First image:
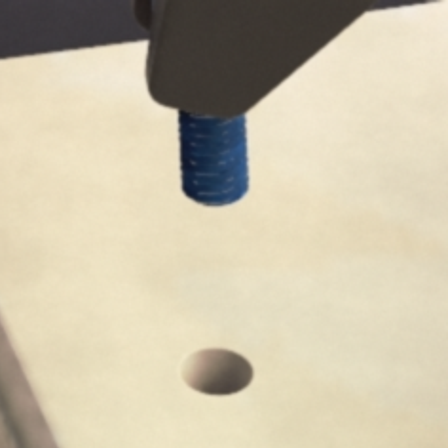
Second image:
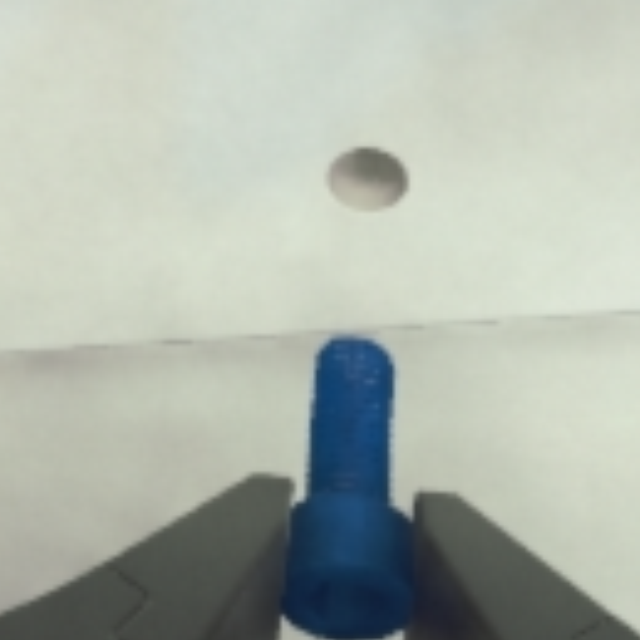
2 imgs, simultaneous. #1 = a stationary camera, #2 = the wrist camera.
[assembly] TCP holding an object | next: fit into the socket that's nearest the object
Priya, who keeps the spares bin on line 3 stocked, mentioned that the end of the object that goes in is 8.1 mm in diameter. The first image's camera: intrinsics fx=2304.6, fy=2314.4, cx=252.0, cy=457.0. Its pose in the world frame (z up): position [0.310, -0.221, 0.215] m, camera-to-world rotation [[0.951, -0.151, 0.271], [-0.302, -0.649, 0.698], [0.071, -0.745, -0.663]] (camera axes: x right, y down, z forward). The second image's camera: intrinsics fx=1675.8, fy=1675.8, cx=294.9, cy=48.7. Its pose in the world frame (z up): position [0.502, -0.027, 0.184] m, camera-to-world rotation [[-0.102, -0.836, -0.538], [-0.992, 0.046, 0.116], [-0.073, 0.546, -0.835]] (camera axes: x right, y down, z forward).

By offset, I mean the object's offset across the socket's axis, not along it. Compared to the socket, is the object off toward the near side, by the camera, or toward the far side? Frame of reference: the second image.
Toward the far side, 2 mm.
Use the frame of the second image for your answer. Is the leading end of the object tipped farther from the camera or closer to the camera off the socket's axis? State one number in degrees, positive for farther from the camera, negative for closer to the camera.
-6
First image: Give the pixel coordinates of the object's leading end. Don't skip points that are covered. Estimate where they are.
[215, 188]
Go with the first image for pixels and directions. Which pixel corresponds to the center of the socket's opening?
[216, 370]
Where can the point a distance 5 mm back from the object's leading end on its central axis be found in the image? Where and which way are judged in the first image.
[214, 153]
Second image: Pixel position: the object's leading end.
[355, 362]
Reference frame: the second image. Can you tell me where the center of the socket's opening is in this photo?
[367, 181]
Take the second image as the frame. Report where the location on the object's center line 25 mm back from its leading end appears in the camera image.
[347, 577]
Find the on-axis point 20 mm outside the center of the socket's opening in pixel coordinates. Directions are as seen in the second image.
[359, 298]
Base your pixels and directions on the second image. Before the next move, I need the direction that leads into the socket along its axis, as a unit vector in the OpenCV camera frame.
[0.07, -0.55, 0.83]
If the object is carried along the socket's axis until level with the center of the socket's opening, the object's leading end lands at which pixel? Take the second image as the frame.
[365, 193]
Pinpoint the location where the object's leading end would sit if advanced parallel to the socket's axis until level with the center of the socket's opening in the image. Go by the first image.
[202, 371]
